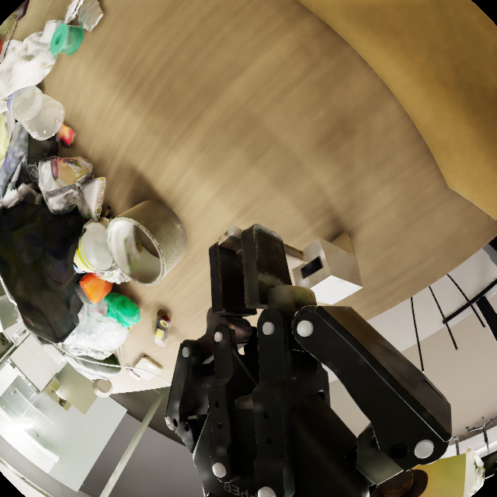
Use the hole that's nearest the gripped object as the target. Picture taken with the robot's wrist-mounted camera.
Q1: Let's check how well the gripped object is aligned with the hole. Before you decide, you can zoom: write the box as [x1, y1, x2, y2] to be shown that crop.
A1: [230, 160, 390, 320]
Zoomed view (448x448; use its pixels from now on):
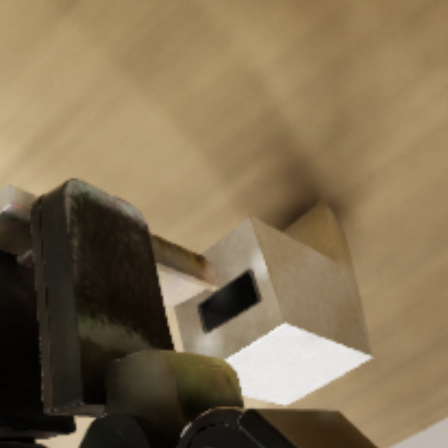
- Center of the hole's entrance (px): (228, 303)
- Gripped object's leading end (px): (188, 287)
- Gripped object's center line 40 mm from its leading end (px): (49, 235)
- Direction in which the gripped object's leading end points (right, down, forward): [0.75, 0.27, 0.60]
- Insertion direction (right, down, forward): [0.81, 0.30, 0.50]
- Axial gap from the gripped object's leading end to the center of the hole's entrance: 0.0134 m
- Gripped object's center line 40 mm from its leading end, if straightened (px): (35, 229)
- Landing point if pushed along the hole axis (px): (228, 302)
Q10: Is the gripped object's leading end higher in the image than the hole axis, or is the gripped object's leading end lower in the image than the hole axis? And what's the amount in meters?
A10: Higher, 0.0001 m
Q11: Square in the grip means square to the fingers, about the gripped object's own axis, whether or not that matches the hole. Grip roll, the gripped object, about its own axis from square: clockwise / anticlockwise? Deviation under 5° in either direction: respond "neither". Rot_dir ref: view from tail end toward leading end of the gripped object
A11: neither
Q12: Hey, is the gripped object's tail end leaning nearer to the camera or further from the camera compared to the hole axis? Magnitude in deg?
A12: Nearer, 7°
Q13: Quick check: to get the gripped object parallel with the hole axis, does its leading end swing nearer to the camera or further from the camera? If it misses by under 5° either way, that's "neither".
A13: Nearer
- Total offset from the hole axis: 0.0001 m
